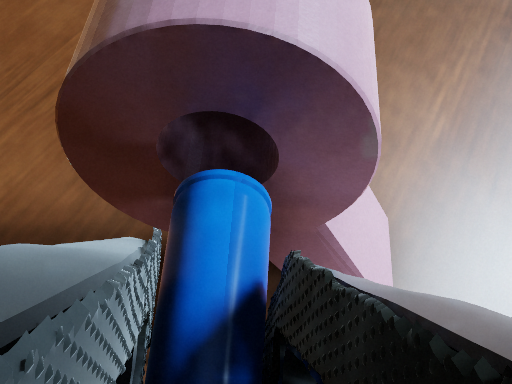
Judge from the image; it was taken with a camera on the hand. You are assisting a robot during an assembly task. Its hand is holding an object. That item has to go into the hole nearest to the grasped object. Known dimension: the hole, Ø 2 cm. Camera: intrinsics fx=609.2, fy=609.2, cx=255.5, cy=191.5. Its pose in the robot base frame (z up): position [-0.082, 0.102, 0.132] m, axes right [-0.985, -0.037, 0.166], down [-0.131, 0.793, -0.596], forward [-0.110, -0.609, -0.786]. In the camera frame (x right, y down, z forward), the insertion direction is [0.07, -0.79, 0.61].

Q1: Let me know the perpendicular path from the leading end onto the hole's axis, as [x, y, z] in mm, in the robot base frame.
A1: [1.9, -0.1, 0.7]
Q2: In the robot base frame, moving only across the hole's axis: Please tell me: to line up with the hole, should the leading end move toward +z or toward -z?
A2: +z
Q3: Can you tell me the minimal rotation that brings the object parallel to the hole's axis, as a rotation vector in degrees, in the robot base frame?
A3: [-5, 0, -1]
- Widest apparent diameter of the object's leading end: 98 px
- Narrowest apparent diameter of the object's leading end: 64 px
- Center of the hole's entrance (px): (217, 155)
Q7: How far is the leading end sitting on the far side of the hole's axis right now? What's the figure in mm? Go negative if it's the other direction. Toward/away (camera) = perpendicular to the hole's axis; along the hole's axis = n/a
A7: 0.7
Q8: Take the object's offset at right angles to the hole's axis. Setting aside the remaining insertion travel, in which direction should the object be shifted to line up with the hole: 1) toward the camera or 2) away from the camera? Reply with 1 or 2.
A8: 1
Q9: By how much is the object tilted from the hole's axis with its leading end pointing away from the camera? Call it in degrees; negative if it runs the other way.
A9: 5
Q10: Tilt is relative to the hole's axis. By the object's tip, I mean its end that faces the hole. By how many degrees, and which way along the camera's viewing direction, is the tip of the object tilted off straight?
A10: 5° away from the camera
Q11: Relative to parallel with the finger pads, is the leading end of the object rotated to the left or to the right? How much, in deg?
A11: Right, 1°
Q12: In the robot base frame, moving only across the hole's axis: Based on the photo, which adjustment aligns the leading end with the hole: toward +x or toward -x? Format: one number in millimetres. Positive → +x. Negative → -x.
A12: 1.9
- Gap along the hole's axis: 8.9 mm
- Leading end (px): (222, 203)
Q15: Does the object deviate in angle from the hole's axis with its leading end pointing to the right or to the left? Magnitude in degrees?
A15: Left, 1°
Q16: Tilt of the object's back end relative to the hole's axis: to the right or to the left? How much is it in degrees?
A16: Right, 1°
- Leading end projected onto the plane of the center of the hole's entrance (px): (228, 159)
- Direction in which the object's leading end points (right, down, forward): [0.04, -0.74, 0.68]
